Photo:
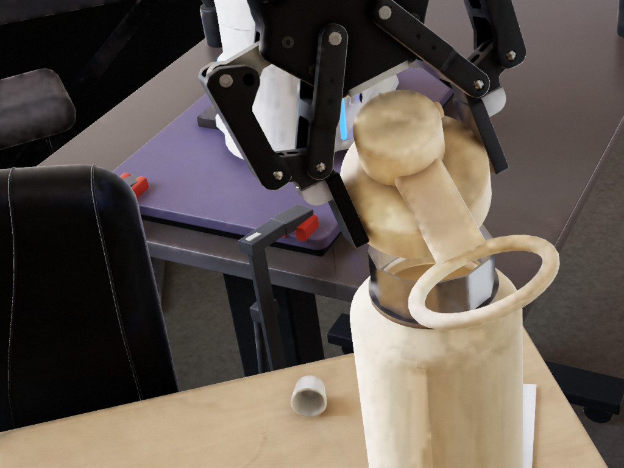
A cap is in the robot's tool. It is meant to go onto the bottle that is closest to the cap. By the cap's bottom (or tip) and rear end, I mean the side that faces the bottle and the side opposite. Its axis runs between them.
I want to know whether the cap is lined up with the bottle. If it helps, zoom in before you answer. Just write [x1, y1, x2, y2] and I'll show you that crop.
[230, 30, 540, 340]
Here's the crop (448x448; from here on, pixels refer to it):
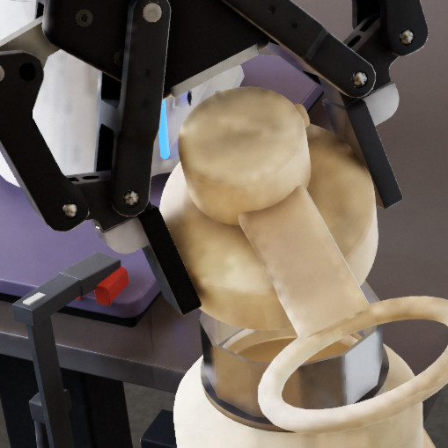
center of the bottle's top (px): (289, 311)
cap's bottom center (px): (272, 242)
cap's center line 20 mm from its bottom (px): (266, 208)
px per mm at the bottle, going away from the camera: 1.6
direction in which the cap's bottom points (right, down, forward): [0.19, 0.52, 0.83]
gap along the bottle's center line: 30.3 mm
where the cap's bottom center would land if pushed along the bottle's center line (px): (278, 314)

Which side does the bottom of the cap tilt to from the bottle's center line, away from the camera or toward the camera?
away

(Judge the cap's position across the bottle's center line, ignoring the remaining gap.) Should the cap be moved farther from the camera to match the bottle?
Yes

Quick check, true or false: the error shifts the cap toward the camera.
True

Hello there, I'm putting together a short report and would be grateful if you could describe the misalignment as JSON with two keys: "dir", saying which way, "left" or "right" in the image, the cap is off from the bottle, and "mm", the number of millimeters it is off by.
{"dir": "left", "mm": 4.1}

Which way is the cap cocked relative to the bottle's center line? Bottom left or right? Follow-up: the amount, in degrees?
4° right
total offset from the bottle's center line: 4.3 mm
